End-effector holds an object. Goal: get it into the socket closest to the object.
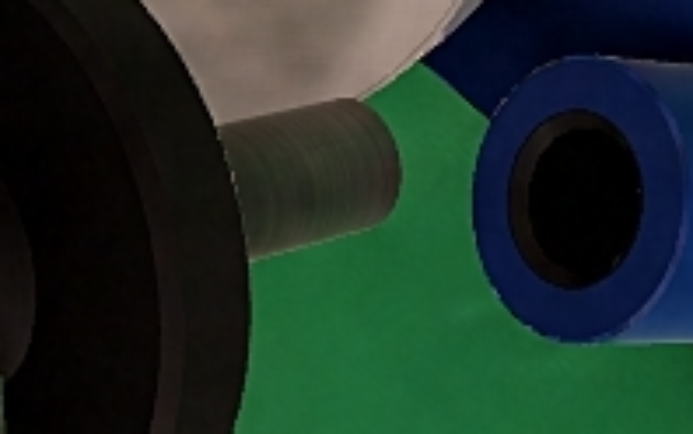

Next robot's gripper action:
Tilt the object's back end 11 degrees up in the image, pivoting on its leading end. Shift the object 1.9 mm down in the image and 10.1 mm toward the camera. Then push it straight in.
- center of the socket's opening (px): [574, 198]
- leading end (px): [360, 162]
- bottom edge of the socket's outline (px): [572, 273]
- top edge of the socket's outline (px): [575, 123]
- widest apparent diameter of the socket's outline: 149 px
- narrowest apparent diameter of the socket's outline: 113 px
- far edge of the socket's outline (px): [517, 197]
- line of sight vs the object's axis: 45 degrees
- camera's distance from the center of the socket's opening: 15.5 cm
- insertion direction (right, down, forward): [0.74, -0.01, 0.68]
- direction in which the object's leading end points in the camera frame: [0.72, -0.19, 0.67]
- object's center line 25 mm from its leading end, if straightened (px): [28, 153]
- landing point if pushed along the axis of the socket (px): [448, 164]
